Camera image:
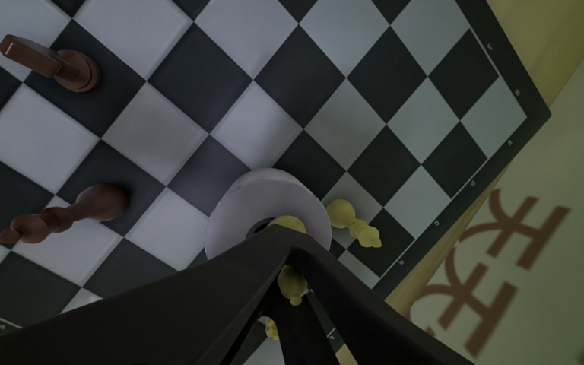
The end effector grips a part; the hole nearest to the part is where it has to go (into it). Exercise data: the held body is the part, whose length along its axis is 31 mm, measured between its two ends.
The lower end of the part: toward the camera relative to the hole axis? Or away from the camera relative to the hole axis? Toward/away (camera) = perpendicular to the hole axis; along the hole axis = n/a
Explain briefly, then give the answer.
Leading end at (284, 233), hole at (271, 241)
Gap along the axis ≈ 1.5 mm
Pushed straight in, it lands at (284, 232)
Its miss has a component of 6.4 px toward the camera
Scale that way ≈ 2.27 px/mm
Offset = 6.4 / 2.27 = 2.8 mm
=> toward
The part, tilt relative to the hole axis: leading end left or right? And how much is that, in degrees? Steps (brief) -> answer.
Leading end at (284, 233)
30 mm back along its center line: (290, 295)
If it were straight, that would be at (299, 285)
The difference has a component of 9.8 px left
At about 3.97 px/mm, that's 9.8 / 3.97 = 2.5 mm
Its rear end leans asin(2.5 / 30) = 5° that way, so its leading end points right
=> 5° right
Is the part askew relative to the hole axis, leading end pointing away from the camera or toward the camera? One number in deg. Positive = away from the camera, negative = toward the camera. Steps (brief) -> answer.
If it were straight, the part would be seen about 26° from end-on
It's seen about 31° from end-on
Its rear end leans 31 - 26 = 5° away from the camera, so its leading end points toward the camera
=> -5
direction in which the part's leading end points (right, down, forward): [-0.09, -0.28, 0.96]
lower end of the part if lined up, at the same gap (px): (271, 243)
